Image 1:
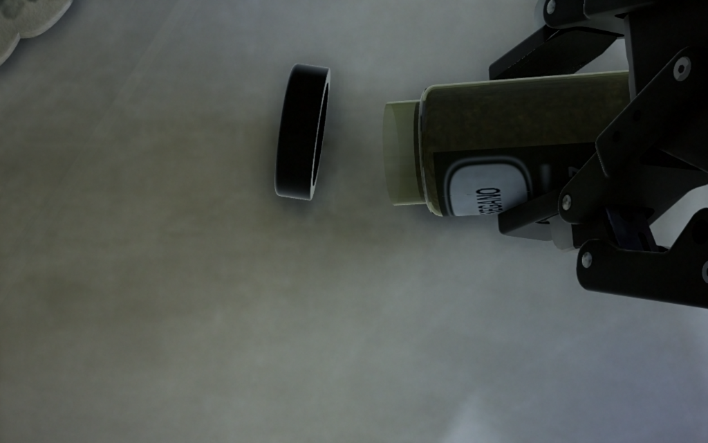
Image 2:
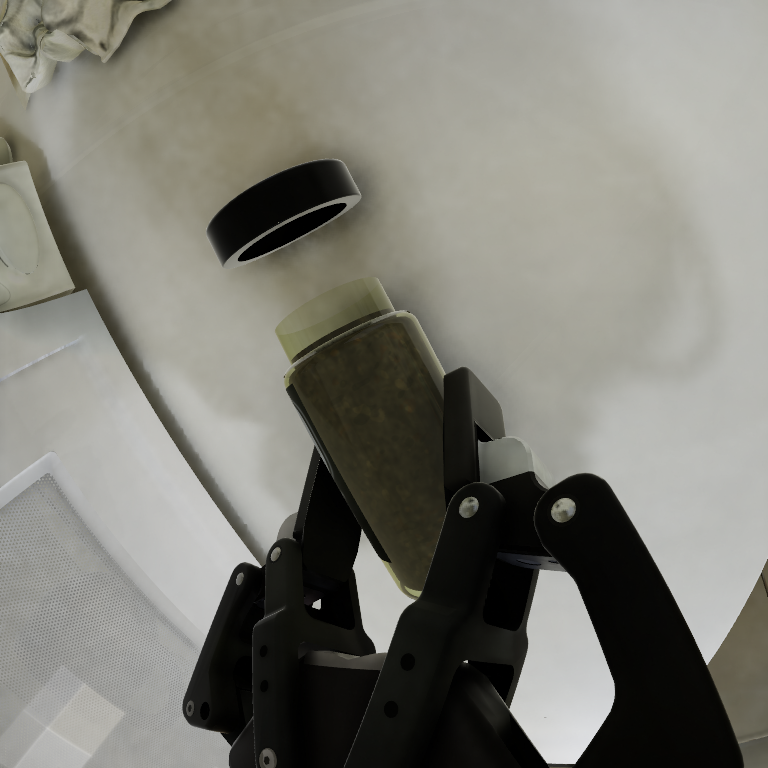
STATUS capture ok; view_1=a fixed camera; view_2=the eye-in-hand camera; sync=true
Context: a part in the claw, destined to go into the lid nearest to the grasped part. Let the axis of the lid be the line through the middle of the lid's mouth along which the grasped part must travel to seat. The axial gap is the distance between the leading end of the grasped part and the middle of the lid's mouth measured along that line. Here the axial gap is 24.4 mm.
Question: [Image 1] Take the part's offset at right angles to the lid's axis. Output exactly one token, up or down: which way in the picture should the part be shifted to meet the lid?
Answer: up
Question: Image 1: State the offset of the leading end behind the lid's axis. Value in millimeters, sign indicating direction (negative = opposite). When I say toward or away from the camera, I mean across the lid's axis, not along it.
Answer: 1.3
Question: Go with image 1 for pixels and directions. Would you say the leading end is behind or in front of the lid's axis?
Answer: Behind
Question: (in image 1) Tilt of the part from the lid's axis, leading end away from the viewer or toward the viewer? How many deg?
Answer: Away, 10 degrees
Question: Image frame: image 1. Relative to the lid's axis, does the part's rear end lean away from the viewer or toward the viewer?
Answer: Toward
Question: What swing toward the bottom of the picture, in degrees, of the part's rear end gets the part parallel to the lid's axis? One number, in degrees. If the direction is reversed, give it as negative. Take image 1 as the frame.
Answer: 12
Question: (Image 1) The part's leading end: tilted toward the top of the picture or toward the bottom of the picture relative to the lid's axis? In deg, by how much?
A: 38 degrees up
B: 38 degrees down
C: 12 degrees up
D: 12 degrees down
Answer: D
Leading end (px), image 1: (391, 153)
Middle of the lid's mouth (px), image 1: (320, 134)
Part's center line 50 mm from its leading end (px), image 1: (543, 144)
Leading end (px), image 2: (327, 306)
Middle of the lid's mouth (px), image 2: (292, 232)
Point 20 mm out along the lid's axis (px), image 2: (323, 292)
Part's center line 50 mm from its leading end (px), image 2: (404, 455)
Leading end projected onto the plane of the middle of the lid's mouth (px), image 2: (290, 235)
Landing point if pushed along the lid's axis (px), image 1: (319, 143)
